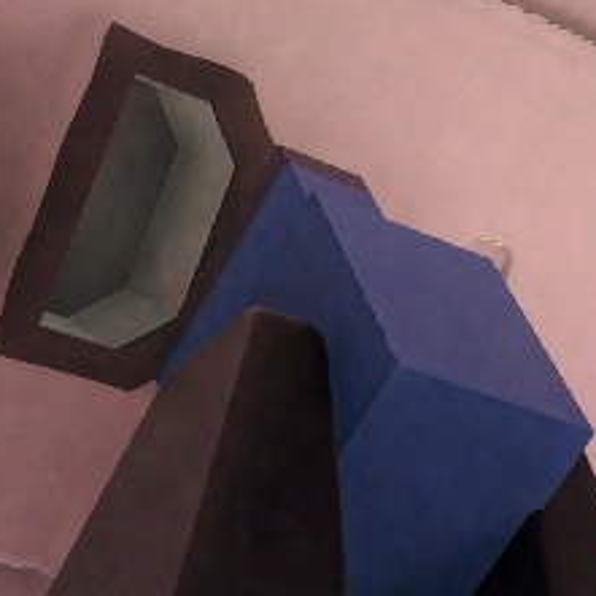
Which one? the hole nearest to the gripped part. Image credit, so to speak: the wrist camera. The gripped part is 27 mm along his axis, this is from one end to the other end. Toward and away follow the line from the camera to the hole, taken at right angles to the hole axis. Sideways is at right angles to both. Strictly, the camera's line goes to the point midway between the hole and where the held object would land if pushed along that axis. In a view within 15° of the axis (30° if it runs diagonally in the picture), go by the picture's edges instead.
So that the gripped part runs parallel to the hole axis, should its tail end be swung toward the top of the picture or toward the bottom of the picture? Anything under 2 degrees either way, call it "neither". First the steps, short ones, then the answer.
Leading end at (268, 275)
20 mm back along its center line: (355, 475)
If it were straight, that would be at (424, 347)
The difference has a component of 146.9 px toward the bottom of the picture
At about 18.99 px/mm, that's 146.9 / 18.99 = 7.7 mm
Its tail end leans asin(7.7 / 20) = 23° that way, so its leading end points toward the top of the picture
So: Up
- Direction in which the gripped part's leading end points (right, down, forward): [-0.26, -0.50, 0.83]
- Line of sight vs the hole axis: 23 degrees
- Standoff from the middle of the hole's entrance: 18.8 mm
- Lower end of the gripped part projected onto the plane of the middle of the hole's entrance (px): (156, 224)
